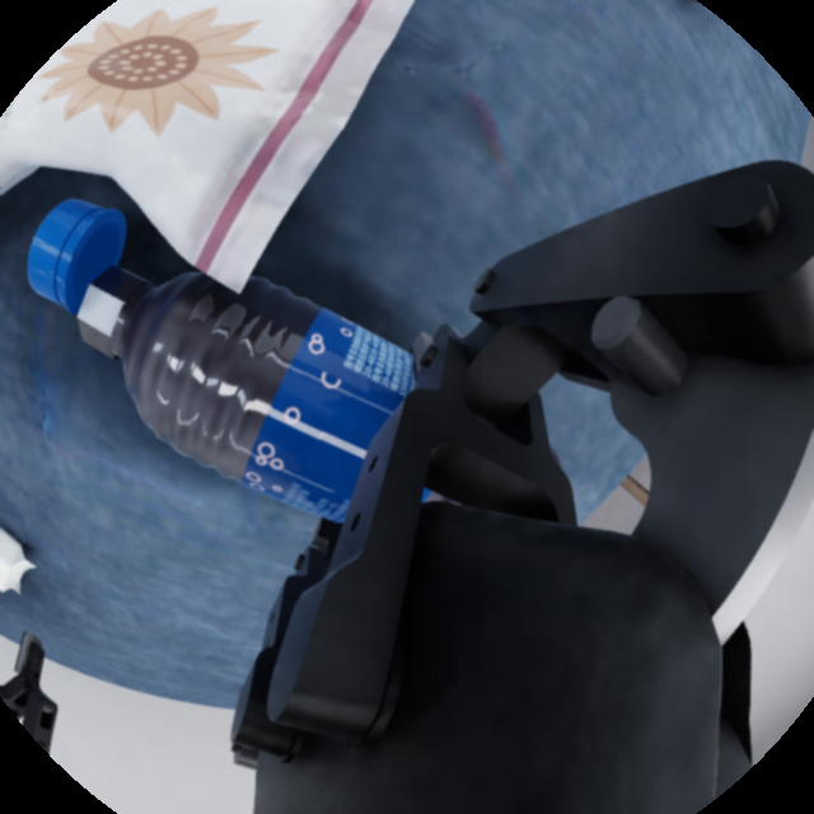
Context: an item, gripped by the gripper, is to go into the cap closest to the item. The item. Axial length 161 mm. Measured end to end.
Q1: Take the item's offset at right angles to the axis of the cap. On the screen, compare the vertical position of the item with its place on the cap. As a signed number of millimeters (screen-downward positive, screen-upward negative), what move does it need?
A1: -10.6 mm

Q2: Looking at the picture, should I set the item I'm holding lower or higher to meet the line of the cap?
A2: higher

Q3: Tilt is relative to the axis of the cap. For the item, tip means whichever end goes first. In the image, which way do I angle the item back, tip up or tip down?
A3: Tip down

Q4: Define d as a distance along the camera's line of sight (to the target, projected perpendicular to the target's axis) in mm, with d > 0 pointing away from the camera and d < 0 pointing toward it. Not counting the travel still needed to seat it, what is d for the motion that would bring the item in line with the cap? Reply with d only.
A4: -8.2

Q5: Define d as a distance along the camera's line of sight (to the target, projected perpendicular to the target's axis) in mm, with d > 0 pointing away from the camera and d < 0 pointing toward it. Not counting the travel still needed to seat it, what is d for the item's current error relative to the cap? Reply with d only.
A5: 8.2

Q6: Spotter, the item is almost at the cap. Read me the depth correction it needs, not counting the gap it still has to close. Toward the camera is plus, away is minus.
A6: +8.2 mm

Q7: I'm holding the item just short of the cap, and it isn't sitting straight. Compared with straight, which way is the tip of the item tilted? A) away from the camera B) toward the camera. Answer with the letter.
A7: A

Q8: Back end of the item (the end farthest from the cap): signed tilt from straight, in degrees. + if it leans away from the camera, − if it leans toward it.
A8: -10°

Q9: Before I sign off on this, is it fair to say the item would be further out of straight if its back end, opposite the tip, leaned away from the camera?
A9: No
